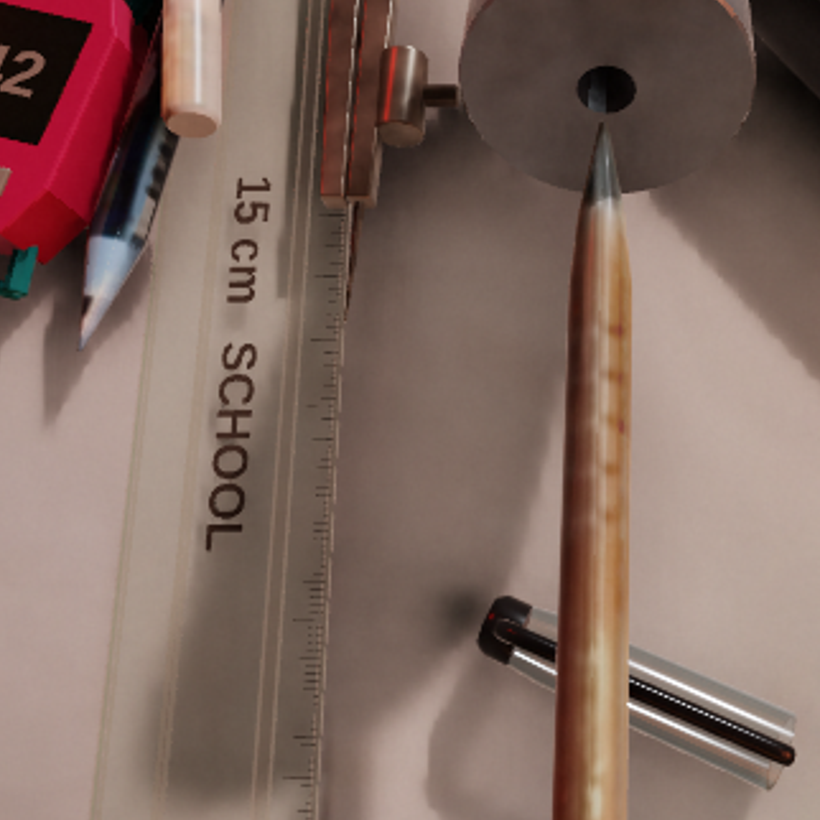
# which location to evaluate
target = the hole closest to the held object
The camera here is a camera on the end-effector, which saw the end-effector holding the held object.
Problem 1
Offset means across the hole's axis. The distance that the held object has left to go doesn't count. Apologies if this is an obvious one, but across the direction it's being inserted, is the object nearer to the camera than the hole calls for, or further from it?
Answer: further

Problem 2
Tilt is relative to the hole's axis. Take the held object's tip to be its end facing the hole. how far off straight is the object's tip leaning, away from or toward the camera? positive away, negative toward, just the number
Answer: -19°

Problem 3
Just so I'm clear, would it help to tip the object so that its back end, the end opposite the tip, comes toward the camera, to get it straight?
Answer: Yes
